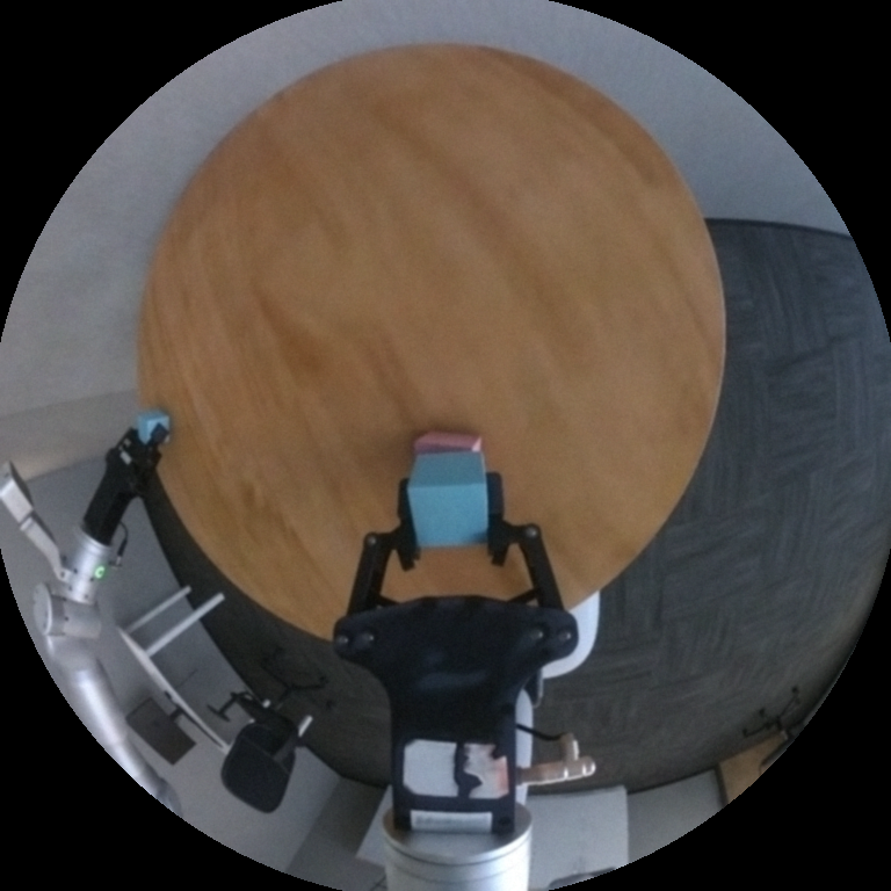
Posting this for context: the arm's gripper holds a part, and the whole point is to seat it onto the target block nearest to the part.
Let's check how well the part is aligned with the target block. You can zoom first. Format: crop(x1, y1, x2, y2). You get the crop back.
crop(370, 410, 550, 590)
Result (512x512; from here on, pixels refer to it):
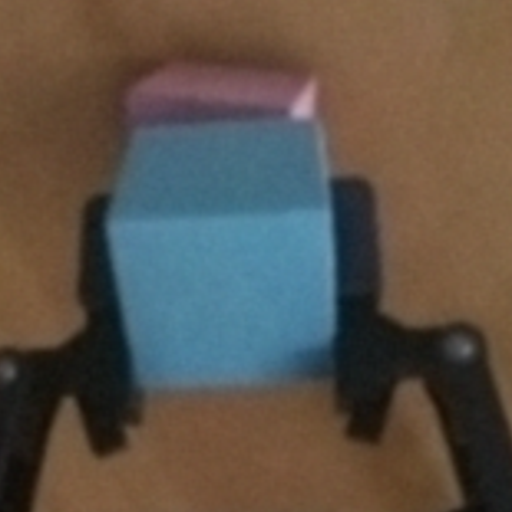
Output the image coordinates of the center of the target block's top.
[203, 181]
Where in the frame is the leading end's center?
[233, 201]
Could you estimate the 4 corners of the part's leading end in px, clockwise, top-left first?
[133, 126], [319, 114], [326, 269], [156, 277]
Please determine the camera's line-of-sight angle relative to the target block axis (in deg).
22.8
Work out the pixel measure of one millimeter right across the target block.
5.5
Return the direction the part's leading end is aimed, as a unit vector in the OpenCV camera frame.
[0.05, -0.40, 0.91]
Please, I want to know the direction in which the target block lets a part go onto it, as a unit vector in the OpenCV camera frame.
[0.23, -0.22, 0.95]
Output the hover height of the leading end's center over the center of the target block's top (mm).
6.4
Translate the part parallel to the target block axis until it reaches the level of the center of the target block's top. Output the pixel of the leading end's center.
[241, 189]
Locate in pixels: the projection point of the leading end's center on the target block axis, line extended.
[193, 192]
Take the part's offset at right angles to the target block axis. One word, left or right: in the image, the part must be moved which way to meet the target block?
left
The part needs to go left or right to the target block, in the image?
Left
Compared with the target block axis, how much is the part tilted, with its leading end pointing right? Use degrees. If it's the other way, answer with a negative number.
-10.2
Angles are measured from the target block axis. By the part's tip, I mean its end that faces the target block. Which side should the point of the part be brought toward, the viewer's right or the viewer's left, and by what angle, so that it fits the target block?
The viewer's right, 10.2°
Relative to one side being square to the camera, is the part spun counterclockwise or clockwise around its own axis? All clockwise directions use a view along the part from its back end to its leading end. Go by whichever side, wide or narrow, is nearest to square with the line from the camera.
Counterclockwise
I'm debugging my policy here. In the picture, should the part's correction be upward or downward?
Upward
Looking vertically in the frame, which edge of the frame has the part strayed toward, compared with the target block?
The bottom edge
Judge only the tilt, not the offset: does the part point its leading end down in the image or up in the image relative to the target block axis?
Up
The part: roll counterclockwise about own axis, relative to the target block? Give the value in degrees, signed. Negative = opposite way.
+7.1
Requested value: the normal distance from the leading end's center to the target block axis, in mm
7.0
